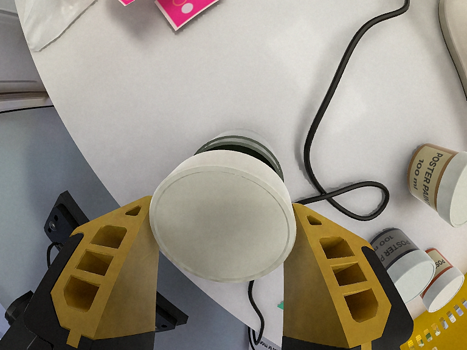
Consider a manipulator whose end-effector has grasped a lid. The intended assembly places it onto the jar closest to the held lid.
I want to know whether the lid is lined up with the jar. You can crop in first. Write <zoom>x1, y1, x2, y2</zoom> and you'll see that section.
<zoom>80, 80, 320, 320</zoom>
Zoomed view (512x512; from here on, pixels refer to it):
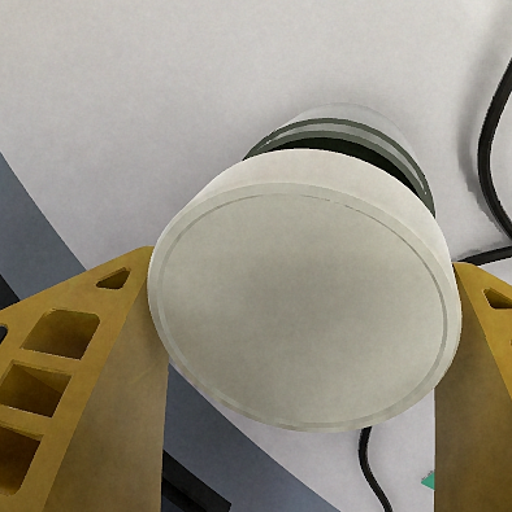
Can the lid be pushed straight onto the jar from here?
Not yet. Swing the lid's tail end 5.2° toward the camera, pivoting on its leading end. Shift the lid 4.0 mm toward the camera. Then slide it straight on.
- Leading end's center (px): (309, 285)
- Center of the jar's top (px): (322, 242)
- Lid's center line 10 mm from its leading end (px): (300, 316)
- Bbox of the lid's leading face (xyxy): [178, 148, 451, 383]
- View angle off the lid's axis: 34.5°
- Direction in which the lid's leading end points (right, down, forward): [0.13, -0.38, 0.92]
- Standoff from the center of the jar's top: 12.4 mm
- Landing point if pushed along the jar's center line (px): (317, 258)
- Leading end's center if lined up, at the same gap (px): (315, 267)
